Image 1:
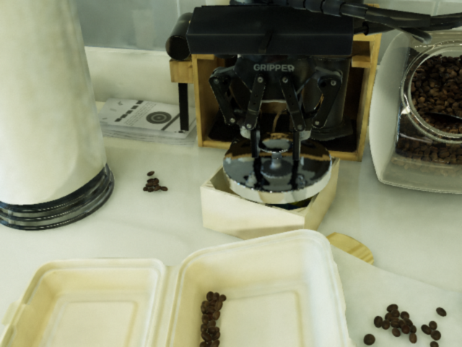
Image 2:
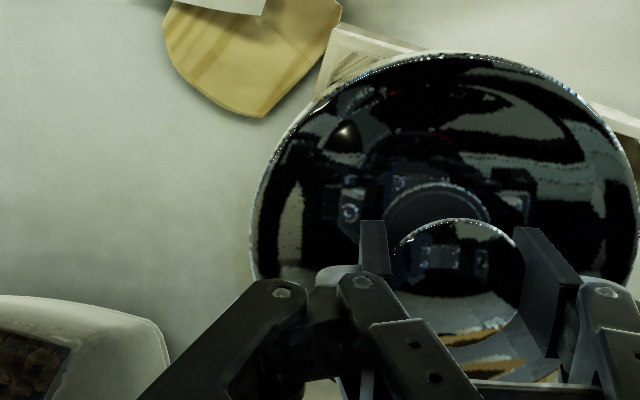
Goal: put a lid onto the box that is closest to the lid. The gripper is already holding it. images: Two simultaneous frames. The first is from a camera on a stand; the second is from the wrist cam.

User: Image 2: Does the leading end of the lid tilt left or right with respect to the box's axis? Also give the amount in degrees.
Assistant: left, 2.8 deg

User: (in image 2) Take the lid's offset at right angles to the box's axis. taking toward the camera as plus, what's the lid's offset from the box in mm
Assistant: +13.1 mm

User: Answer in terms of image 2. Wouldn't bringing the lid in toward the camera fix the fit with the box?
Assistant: No
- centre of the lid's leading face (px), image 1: (276, 170)
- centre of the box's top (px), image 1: (272, 171)
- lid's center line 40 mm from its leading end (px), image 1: (276, 141)
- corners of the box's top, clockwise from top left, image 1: (247, 136), (340, 157), (305, 217), (199, 187)
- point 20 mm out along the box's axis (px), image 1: (273, 158)
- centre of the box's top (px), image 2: (442, 250)
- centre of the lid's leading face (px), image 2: (432, 233)
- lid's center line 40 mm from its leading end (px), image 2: (453, 287)
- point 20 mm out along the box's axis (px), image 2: (449, 275)
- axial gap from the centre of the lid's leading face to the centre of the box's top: 10.7 mm
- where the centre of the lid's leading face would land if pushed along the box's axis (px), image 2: (429, 221)
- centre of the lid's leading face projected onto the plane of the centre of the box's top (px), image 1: (276, 177)

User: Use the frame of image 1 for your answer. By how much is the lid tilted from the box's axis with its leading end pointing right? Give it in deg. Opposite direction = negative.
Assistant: 2.7

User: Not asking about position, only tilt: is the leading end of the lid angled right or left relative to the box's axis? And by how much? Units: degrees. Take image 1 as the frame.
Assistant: right, 2.7 deg
